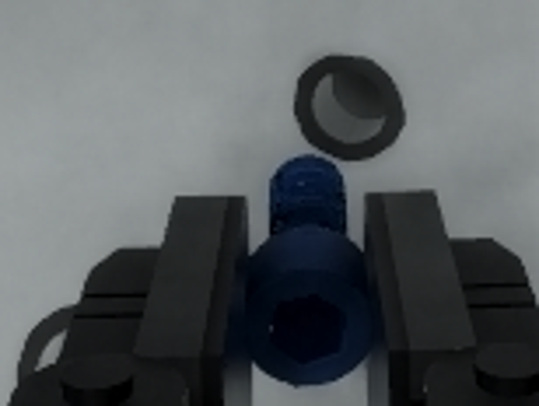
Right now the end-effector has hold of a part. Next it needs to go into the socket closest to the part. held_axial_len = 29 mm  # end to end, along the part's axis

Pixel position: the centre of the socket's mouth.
(348, 108)
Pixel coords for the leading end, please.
(307, 186)
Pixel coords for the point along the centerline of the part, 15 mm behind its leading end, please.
(307, 256)
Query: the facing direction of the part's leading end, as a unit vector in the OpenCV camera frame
[-0.03, -0.33, 0.94]
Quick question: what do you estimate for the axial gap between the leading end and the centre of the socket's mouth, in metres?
0.0114
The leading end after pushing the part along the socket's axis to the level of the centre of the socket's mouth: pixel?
(331, 154)
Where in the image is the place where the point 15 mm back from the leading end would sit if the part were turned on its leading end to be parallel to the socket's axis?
(269, 236)
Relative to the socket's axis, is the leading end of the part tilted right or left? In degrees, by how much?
14 degrees left
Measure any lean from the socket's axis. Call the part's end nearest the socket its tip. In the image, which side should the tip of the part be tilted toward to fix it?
Right
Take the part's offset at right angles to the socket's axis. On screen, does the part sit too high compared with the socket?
No
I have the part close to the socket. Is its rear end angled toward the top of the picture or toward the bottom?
Bottom
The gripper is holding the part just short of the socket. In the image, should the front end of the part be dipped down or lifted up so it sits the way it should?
down
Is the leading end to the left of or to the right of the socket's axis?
left
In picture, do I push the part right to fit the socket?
Yes
